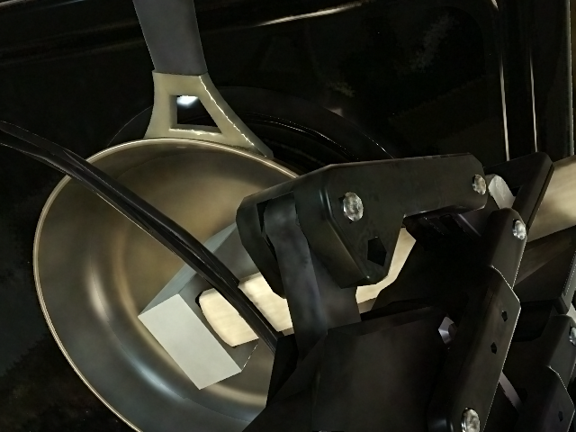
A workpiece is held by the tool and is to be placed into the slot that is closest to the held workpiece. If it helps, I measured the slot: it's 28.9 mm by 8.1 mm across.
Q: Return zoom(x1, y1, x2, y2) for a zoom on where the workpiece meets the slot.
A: zoom(160, 270, 280, 390)
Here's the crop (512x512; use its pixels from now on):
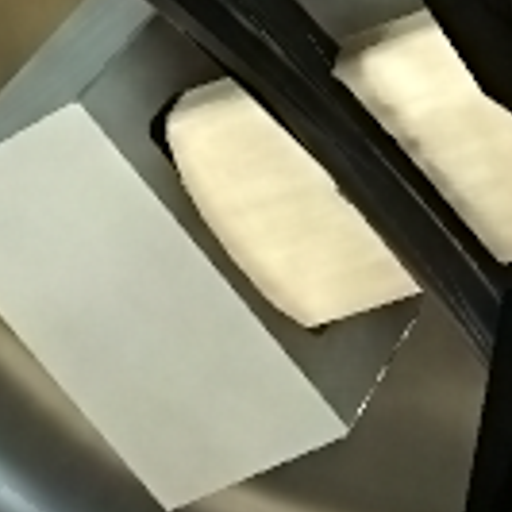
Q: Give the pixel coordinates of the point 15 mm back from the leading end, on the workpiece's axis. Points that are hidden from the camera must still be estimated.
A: (333, 178)
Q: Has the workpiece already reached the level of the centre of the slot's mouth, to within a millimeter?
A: yes
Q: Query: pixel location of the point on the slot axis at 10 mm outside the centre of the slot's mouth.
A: (314, 180)
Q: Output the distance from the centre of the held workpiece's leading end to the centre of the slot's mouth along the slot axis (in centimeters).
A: 0.06
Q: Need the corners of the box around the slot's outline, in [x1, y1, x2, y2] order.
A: [142, 86, 348, 343]
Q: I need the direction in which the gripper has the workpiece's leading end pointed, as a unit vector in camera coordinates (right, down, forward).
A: [-0.80, 0.35, 0.48]
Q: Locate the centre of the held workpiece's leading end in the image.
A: (221, 219)
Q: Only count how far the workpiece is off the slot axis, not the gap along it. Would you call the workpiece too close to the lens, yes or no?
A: Yes
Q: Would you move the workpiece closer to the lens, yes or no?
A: No
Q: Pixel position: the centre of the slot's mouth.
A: (247, 214)
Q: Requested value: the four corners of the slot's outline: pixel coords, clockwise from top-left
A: (178, 86), (348, 294), (317, 343), (142, 130)
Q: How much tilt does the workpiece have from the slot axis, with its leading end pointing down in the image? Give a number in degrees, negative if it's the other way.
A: -6
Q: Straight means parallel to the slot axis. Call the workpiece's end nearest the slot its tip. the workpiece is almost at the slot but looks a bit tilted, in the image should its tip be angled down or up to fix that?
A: its tip should be angled down.
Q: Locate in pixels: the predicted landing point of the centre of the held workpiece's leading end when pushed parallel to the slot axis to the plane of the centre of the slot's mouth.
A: (217, 221)
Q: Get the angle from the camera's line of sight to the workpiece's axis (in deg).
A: 51
